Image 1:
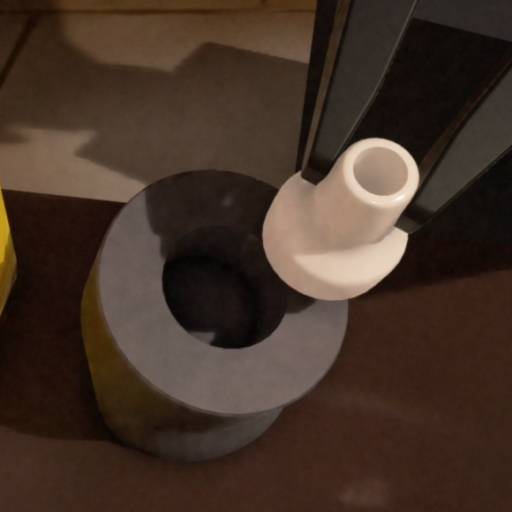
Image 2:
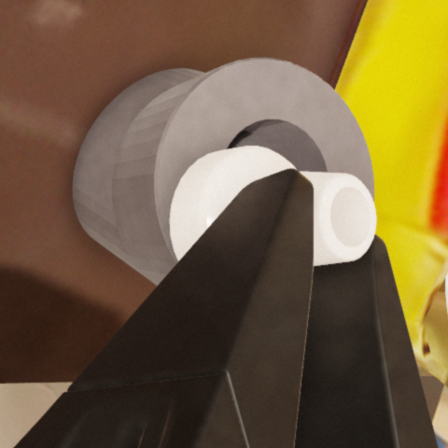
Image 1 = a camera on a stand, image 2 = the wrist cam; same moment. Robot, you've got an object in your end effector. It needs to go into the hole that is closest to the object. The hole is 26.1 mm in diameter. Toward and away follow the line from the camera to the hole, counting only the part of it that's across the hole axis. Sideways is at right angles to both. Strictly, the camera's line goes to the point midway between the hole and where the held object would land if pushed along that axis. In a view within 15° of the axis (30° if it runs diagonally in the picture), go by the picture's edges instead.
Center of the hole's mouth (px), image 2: x=276, y=183
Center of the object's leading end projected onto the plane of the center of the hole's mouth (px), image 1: x=303, y=259
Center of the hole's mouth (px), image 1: x=226, y=285
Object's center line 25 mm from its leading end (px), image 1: x=372, y=180
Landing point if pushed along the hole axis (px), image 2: x=202, y=221
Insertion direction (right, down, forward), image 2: [-0.50, 0.16, 0.85]
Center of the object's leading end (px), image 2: x=227, y=221
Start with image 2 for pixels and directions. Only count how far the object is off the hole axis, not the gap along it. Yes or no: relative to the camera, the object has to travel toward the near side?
No
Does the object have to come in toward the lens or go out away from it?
out
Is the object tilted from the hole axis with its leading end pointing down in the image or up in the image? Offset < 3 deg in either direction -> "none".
none
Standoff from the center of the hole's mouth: 10.2 mm
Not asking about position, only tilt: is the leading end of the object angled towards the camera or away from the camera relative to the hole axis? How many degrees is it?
Towards, 10 deg
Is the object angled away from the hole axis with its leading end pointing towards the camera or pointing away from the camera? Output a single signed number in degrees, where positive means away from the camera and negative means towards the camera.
-10
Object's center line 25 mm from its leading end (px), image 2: x=333, y=217
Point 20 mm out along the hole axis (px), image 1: x=263, y=247
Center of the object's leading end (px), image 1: x=326, y=240
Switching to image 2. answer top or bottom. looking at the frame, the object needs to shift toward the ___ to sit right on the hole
top
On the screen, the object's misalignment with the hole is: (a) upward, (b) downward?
(b) downward
